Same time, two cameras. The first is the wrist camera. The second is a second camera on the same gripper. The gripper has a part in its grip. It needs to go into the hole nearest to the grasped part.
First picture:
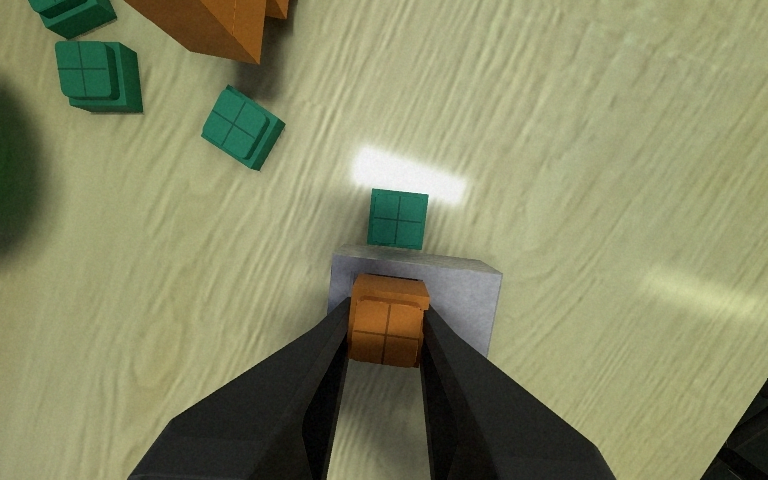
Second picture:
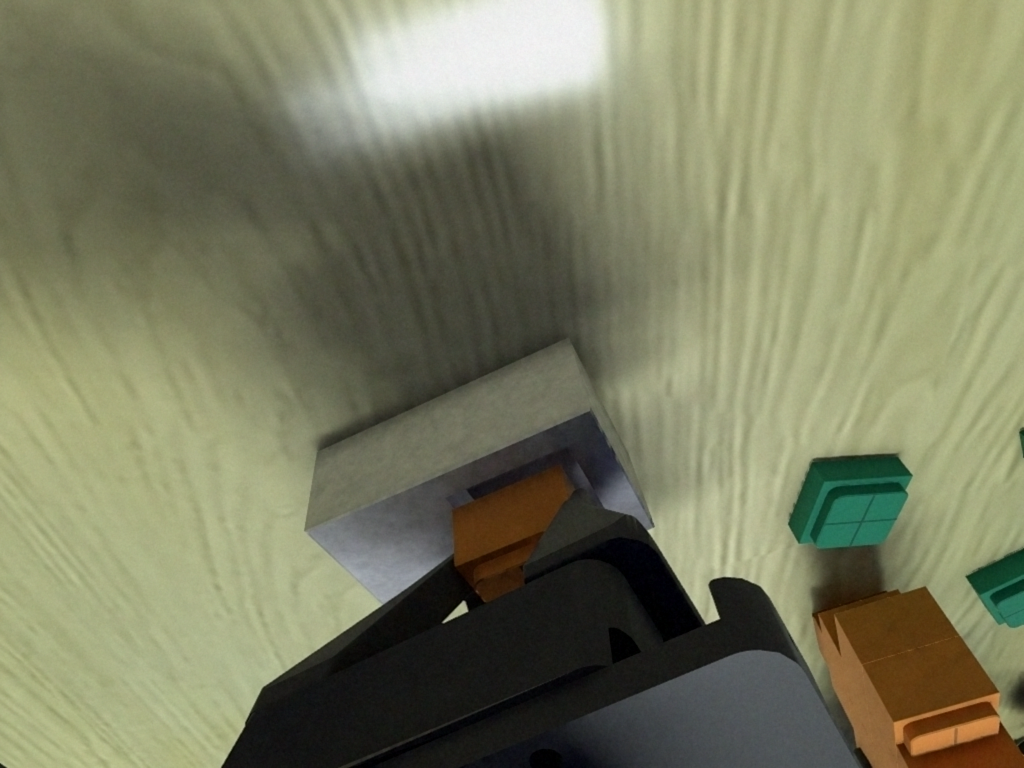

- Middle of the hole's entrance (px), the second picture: (533,512)
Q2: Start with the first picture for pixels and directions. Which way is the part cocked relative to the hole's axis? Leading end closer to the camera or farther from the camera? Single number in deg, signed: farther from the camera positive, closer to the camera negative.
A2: -2
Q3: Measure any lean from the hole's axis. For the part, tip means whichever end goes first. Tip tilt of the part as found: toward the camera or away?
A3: As found, the tip is tilted 2° toward the camera.
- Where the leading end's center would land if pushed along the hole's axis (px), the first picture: (387,307)
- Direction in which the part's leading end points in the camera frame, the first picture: [0.03, -0.16, 0.99]
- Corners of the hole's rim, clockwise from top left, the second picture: (445,497), (567,445), (615,525), (503,569)
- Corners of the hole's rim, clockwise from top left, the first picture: (350,271), (423,279), (413,347), (343,338)
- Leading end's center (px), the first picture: (387,308)
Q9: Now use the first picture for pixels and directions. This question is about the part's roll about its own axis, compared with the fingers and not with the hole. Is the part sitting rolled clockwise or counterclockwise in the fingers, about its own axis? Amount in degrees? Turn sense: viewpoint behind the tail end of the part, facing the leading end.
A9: Clockwise, 5 degrees
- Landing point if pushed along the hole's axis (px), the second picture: (529,518)
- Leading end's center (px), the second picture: (529,523)
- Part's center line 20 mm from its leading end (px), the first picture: (386,329)
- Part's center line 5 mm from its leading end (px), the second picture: (532,537)
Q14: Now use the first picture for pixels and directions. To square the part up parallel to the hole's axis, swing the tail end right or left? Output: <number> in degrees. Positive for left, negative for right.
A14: -1
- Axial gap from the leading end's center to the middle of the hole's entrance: 0.17 cm
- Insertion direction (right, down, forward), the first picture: [0.02, -0.13, 0.99]
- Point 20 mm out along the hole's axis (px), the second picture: (544,571)
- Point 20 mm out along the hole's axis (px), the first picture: (381,329)
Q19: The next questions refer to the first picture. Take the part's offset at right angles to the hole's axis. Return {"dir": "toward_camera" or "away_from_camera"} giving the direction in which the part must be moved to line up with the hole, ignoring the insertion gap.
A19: {"dir": "away_from_camera"}
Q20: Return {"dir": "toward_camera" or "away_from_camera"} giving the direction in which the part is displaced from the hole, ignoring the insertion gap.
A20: {"dir": "toward_camera"}
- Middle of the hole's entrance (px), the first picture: (382,309)
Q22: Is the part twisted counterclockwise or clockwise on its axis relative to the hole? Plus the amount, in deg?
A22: 0 degrees
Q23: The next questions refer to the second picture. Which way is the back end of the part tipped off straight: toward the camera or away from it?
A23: The back end is tipped toward the camera.
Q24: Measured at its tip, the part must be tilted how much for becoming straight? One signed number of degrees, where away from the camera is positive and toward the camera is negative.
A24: -2°
